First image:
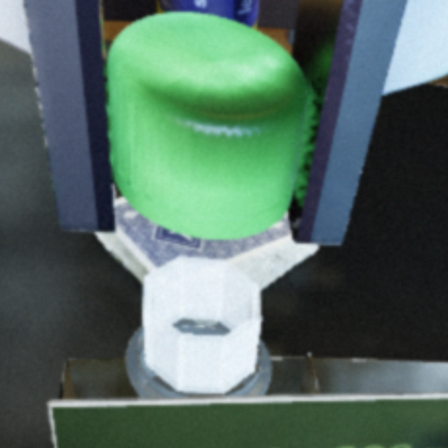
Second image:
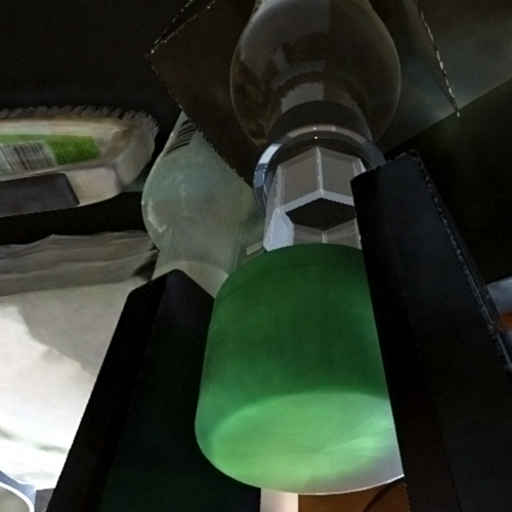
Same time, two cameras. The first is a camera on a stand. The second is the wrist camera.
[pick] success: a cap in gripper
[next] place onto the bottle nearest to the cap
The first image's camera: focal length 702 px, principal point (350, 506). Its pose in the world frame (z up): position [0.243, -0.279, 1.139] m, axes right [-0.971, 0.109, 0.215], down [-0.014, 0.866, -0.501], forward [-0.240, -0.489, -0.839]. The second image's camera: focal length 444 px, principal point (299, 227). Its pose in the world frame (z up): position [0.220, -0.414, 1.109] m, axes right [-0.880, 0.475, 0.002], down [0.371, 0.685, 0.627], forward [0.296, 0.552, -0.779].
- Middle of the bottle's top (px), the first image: (203, 297)
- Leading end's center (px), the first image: (205, 179)
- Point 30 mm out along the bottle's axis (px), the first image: (212, 127)
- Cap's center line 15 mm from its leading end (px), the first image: (211, 77)
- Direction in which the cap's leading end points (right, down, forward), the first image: [-0.22, 0.49, 0.84]
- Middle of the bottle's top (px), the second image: (324, 240)
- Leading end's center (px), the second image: (313, 316)
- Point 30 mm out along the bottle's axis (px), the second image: (336, 410)
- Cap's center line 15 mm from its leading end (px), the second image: (319, 431)
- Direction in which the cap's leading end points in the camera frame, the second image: [-0.01, -0.63, 0.77]
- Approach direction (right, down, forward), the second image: [0.00, -0.63, 0.78]
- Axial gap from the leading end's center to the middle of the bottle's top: 0.0191 m
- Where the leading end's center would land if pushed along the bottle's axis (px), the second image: (310, 224)
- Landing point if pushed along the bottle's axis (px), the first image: (200, 279)

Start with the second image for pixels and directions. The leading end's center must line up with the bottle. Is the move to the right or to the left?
Right

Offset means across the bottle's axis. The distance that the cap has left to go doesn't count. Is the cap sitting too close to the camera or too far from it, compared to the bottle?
Too close

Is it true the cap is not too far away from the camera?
Yes

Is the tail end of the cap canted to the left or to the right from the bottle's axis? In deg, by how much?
Right, 1 degree
